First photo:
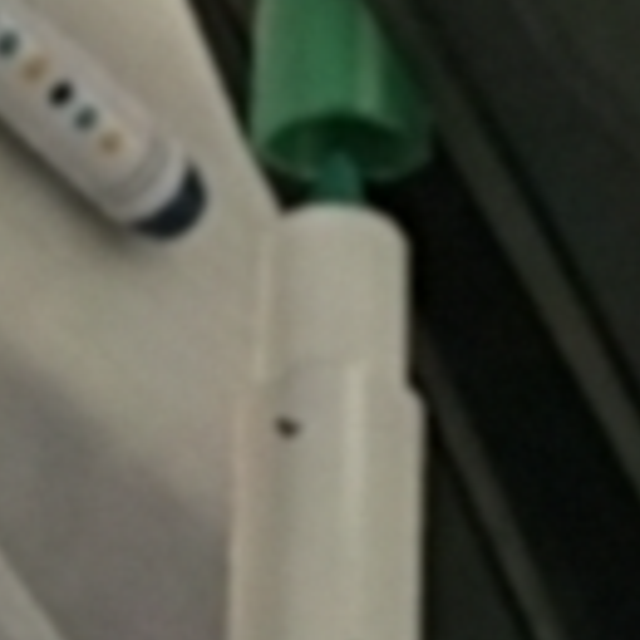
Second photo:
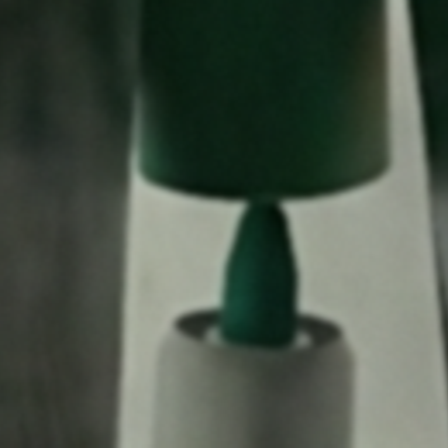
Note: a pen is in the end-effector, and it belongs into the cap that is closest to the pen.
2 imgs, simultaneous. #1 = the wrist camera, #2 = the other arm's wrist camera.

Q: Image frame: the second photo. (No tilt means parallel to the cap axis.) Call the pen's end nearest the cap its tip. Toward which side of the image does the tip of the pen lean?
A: Right
